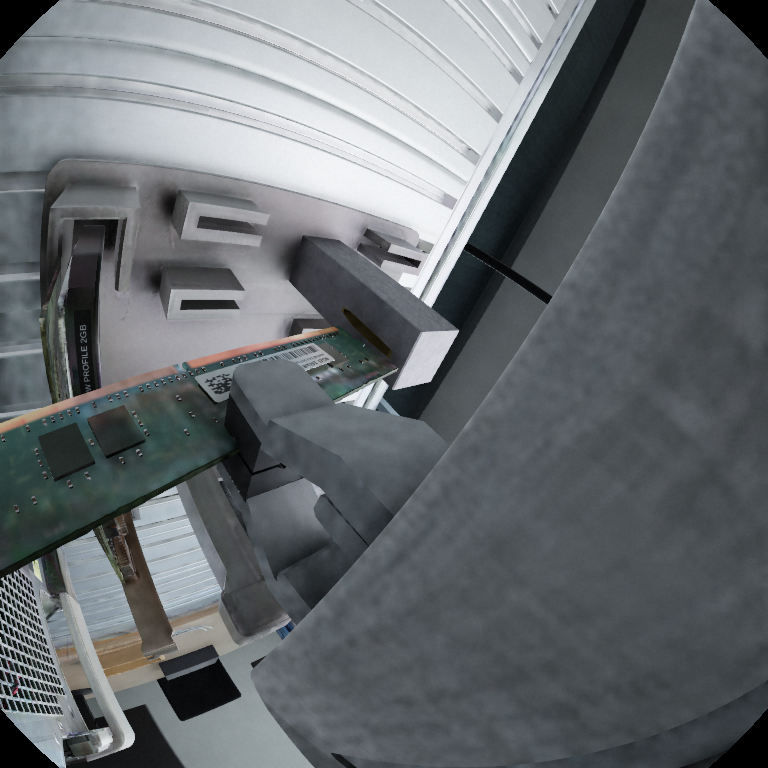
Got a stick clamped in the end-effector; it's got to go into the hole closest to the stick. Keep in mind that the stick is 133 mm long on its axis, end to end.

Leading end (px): [366, 347]
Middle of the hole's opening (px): [364, 330]
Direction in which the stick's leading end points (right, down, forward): [0.48, -0.26, 0.84]
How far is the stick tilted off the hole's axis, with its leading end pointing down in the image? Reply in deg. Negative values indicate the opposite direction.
-7
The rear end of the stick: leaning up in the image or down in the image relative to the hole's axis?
Down
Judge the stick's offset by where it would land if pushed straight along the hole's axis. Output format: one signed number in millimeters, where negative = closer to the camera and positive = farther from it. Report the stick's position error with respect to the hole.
-6.8
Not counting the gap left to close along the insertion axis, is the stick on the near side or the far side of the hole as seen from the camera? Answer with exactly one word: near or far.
near
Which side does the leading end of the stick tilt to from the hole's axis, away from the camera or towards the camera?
Away
